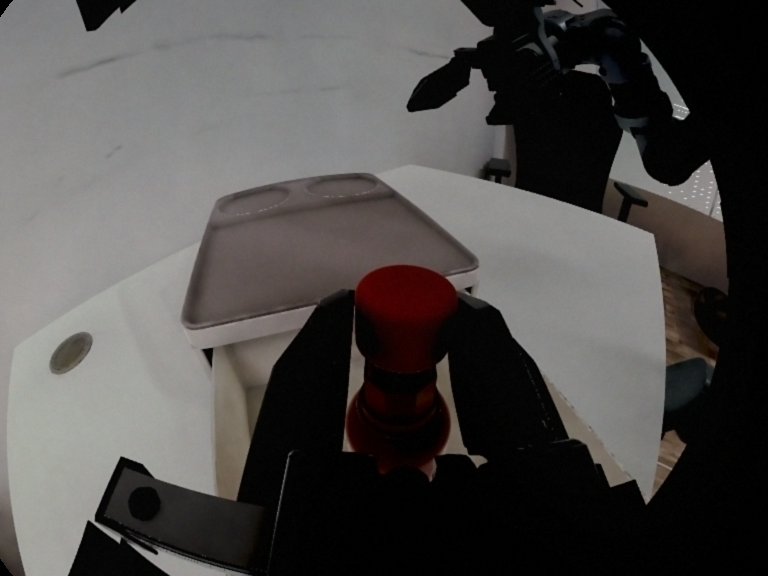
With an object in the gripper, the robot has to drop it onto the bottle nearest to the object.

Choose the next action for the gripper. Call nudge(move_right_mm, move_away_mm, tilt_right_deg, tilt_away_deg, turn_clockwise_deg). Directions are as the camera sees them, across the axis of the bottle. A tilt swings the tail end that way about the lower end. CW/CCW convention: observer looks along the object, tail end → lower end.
nudge(-0.3, -5.4, -3, -2, 0)
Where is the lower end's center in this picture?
[402, 339]
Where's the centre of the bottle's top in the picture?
[400, 365]
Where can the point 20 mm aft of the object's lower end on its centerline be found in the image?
[407, 287]
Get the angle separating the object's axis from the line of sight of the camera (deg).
48.7 degrees
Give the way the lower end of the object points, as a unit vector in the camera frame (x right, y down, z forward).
[-0.04, 0.84, 0.54]
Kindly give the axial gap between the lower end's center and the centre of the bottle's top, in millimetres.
6.7 mm
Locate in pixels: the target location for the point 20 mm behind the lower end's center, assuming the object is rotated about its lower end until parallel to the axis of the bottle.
[404, 288]
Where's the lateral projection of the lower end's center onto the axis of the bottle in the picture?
[401, 351]
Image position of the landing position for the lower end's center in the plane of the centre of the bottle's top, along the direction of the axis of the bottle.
[401, 353]
